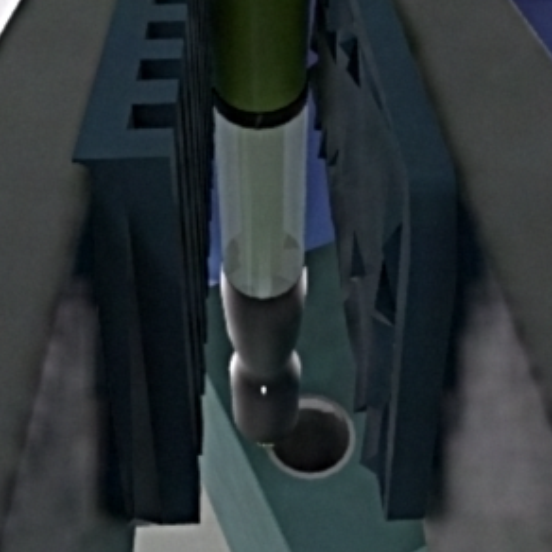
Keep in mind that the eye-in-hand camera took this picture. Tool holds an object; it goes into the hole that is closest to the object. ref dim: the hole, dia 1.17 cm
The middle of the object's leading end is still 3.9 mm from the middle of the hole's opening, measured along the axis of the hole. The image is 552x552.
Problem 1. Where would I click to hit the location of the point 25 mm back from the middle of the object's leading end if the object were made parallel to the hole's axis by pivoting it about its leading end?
[261, 291]
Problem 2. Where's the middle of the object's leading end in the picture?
[266, 415]
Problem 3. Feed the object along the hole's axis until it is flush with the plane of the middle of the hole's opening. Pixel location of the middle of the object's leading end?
[266, 432]
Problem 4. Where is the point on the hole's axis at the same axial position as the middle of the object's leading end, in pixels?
[309, 417]
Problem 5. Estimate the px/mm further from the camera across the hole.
6.3
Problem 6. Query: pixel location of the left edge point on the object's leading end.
[233, 415]
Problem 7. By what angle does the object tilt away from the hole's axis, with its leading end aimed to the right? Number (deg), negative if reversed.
-1
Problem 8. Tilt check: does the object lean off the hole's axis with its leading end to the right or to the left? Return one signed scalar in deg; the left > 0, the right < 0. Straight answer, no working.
1
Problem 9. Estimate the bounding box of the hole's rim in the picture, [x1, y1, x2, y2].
[269, 398, 349, 473]
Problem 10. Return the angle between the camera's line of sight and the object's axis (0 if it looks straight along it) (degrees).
23
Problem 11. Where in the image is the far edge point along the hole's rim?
[307, 398]
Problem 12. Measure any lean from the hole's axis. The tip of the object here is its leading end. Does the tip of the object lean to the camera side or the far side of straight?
It leans to the far side, by 13°.
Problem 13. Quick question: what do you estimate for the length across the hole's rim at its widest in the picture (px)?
81
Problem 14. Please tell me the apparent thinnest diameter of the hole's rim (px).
74
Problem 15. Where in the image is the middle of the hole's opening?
[309, 434]
